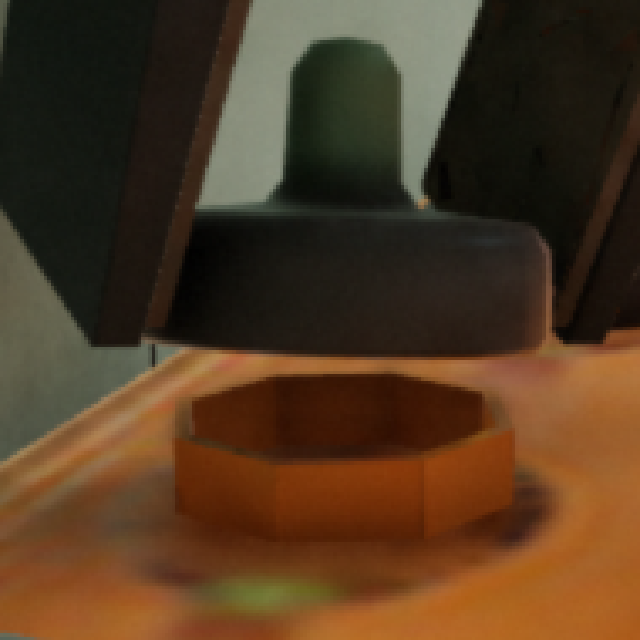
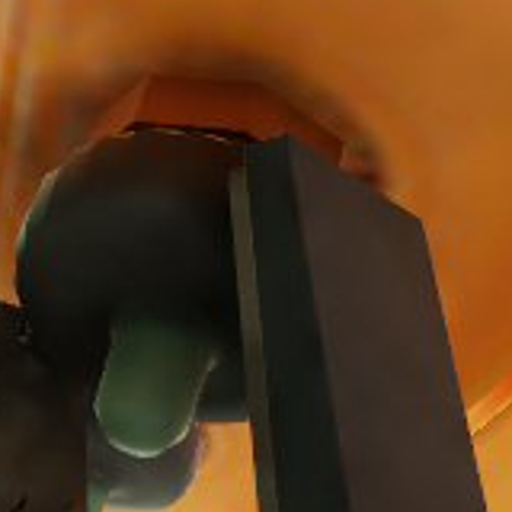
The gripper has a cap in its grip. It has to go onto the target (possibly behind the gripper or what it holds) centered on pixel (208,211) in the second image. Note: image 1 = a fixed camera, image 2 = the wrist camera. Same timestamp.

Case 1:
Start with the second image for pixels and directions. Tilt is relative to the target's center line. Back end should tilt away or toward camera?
away
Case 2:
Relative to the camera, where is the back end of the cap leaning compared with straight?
Toward the camera
